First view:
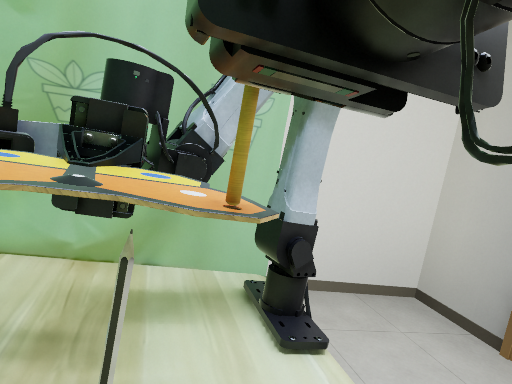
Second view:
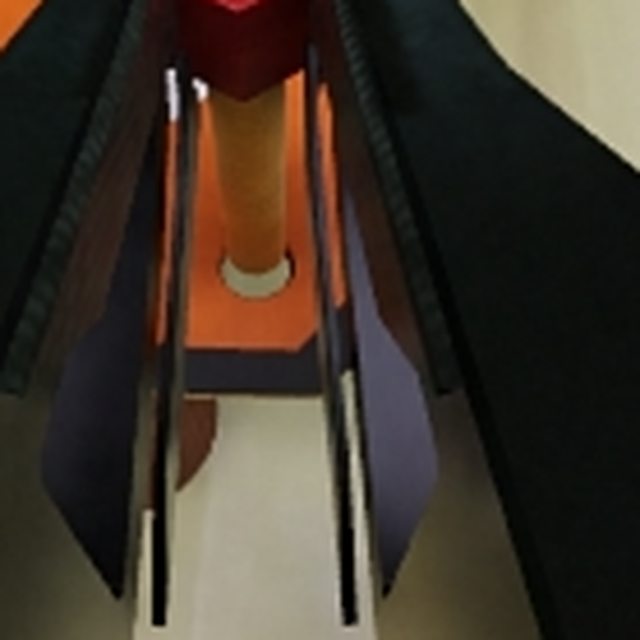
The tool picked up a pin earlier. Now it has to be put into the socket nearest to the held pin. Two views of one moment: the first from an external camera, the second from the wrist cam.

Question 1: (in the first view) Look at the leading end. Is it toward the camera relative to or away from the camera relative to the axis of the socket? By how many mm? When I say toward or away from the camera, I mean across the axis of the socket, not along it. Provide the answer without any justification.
2 mm away
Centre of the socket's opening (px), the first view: (232, 207)
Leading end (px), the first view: (232, 204)
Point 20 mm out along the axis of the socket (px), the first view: (239, 170)
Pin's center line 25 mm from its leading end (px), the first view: (240, 158)
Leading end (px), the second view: (256, 252)
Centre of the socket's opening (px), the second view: (255, 266)
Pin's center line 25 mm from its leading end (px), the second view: (252, 188)
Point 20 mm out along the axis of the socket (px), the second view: (254, 218)
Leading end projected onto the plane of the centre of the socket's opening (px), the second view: (256, 255)
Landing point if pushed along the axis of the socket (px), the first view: (231, 206)
